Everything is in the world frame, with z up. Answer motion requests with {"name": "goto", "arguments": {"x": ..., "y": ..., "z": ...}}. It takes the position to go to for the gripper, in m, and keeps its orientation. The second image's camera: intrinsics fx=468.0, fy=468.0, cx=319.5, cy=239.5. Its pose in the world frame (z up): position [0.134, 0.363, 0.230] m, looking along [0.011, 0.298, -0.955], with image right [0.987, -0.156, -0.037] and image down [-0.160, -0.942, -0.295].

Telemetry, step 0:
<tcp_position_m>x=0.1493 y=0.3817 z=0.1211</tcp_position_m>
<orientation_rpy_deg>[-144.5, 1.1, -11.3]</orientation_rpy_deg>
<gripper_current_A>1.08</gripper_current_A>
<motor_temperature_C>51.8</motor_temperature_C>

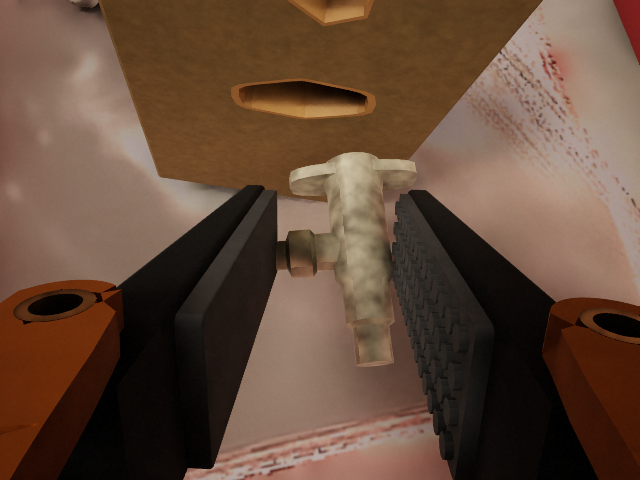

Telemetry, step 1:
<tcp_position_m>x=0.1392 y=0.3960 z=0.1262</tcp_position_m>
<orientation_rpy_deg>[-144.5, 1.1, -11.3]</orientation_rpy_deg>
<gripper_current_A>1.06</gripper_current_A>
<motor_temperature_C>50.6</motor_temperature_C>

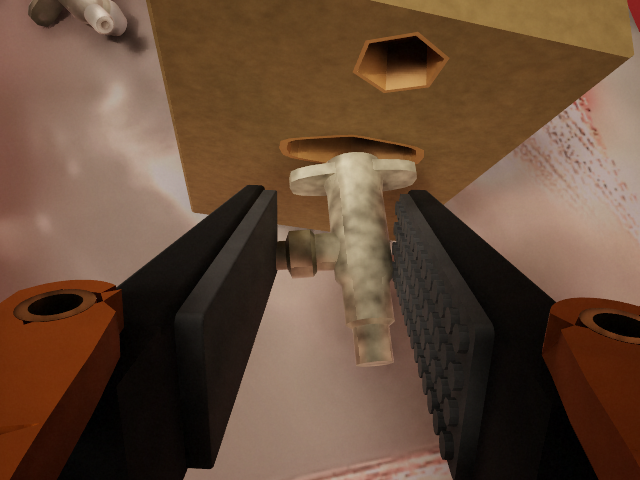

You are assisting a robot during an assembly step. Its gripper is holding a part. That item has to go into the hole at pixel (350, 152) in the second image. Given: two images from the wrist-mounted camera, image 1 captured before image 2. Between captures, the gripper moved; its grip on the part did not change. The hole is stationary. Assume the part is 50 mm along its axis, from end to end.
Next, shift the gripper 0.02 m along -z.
{"name": "goto", "arguments": {"x": 0.1392, "y": 0.3960, "z": 0.1062}}
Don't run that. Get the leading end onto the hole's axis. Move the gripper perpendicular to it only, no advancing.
{"name": "goto", "arguments": {"x": 0.1387, "y": 0.3961, "z": 0.1266}}
